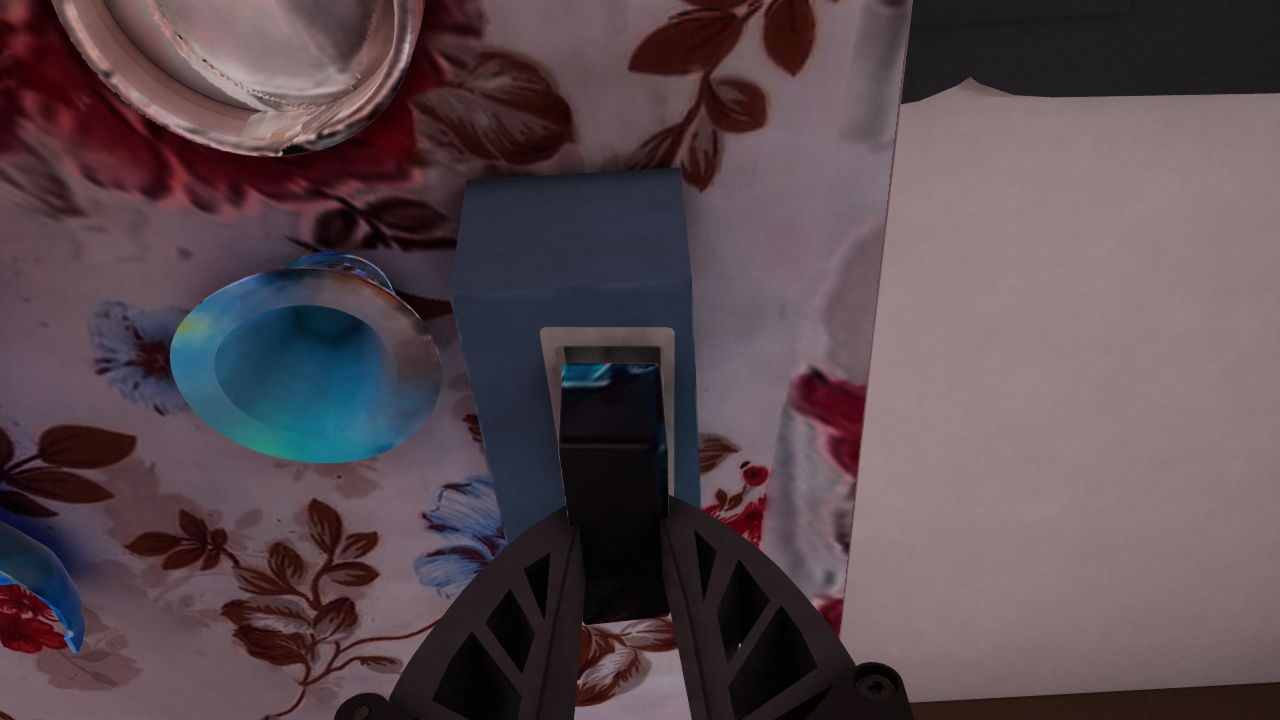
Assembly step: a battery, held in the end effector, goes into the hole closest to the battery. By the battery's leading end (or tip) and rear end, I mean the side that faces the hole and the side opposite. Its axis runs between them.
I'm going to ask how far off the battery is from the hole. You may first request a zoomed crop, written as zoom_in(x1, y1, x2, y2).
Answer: zoom_in(340, 250, 760, 670)
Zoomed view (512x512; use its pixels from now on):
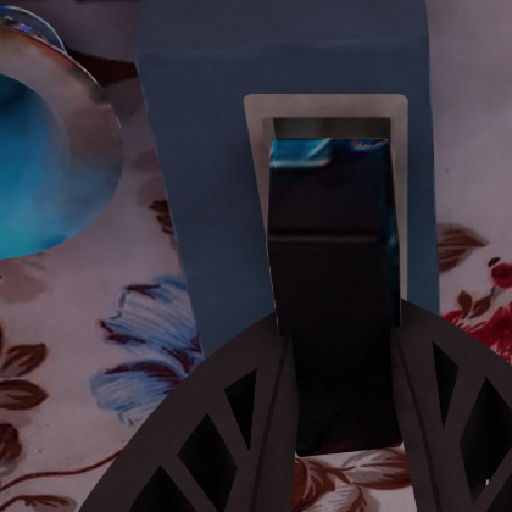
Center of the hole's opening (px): (338, 215)
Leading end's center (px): (340, 241)
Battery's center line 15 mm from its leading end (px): (342, 303)
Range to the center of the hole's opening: 22.8 cm
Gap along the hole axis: 7.6 mm
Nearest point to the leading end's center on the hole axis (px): (339, 249)
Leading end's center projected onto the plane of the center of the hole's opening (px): (340, 208)

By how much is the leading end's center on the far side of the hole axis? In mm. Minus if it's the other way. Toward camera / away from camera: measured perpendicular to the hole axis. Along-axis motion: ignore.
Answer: -1.7

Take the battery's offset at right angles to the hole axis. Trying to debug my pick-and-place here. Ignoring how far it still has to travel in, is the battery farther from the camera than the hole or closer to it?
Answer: Closer

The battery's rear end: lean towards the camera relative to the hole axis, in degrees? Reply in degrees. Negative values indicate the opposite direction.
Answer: 8

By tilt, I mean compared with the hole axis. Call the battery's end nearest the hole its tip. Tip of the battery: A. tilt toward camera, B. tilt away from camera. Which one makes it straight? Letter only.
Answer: A
